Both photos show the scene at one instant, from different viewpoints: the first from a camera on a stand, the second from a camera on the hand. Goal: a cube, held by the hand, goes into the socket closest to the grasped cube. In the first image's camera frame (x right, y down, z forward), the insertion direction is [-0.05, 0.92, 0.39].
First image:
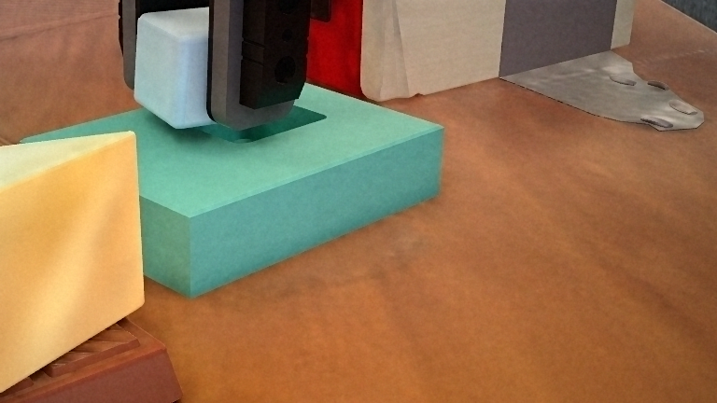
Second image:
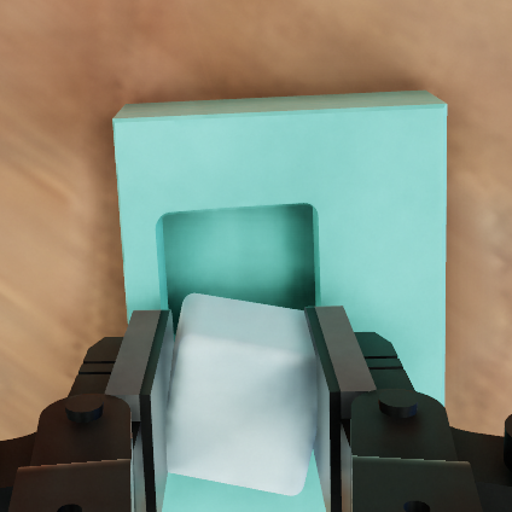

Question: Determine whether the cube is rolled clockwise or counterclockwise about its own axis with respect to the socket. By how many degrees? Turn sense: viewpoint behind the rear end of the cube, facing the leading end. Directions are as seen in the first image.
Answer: Clockwise, 14°
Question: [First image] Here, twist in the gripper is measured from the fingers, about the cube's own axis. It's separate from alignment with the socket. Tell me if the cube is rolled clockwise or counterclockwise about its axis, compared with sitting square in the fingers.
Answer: Clockwise
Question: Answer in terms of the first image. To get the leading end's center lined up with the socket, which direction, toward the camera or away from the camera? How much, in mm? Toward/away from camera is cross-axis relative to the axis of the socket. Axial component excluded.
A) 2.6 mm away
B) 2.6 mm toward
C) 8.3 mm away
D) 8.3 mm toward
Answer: C
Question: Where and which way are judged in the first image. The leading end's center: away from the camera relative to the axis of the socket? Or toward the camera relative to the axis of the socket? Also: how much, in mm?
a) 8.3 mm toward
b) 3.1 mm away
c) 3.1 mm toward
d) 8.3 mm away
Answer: a
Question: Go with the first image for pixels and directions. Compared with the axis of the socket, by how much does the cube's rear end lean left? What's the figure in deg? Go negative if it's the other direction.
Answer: -1
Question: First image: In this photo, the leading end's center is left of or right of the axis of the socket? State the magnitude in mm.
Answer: Left, 10.3 mm
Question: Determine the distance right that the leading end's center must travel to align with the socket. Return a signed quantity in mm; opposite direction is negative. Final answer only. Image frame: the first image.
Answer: 10.3
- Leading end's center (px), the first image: [202, 109]
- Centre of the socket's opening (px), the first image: [244, 115]
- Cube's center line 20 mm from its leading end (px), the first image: [203, 28]
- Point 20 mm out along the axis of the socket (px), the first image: [245, 37]
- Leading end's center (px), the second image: [238, 362]
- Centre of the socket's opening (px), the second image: [239, 286]
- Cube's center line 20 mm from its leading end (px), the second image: [238, 415]
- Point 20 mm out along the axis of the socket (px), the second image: [239, 329]
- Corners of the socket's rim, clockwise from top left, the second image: [154, 209], [318, 202], [322, 362], [164, 366]
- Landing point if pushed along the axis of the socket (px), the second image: [238, 352]
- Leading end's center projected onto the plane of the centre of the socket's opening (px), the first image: [202, 126]
